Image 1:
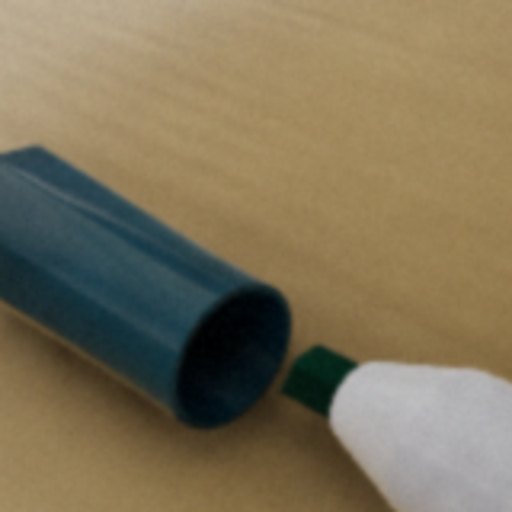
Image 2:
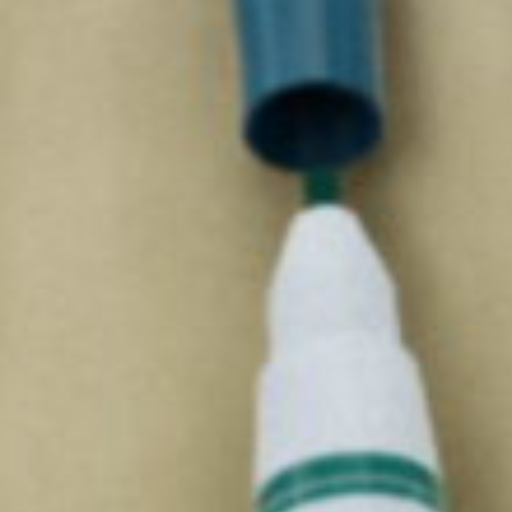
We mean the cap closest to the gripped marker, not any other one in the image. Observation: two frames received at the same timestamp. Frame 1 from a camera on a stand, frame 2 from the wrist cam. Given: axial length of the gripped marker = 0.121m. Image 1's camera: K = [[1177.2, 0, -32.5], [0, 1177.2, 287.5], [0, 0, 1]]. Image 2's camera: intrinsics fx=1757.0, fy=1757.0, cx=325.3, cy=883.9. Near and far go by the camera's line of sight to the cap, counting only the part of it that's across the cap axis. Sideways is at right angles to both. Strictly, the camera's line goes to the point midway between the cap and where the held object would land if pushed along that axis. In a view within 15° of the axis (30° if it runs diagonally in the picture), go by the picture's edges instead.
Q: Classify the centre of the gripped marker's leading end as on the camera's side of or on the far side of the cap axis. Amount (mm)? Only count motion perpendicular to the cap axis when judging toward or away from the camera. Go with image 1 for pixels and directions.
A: Camera's side, 1 mm
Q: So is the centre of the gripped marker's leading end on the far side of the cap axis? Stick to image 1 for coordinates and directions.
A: No
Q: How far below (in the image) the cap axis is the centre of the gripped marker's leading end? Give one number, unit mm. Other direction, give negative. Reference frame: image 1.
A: -2
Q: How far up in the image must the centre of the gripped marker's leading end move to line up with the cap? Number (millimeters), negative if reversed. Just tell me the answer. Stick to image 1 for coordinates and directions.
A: -2
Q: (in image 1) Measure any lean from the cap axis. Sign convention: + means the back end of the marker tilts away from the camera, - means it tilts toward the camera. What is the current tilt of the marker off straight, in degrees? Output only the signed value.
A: -2
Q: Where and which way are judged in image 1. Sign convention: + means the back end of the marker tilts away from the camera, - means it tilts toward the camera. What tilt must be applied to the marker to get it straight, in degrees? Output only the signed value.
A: +2
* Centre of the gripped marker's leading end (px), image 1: (287, 369)
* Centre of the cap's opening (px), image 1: (233, 358)
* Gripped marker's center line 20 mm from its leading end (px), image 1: (499, 484)
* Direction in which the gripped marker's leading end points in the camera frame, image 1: [-0.53, -0.35, 0.77]
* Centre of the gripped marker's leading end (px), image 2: (319, 168)
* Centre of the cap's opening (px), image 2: (313, 128)
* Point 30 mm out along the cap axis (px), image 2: (333, 396)
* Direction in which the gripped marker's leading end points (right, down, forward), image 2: [-0.07, -0.95, 0.30]
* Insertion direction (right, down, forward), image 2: [-0.07, -0.97, 0.24]
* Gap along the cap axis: 6 mm
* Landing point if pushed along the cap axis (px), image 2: (315, 114)
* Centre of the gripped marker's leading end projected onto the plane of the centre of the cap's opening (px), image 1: (234, 337)
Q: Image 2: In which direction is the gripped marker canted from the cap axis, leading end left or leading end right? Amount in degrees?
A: 0°
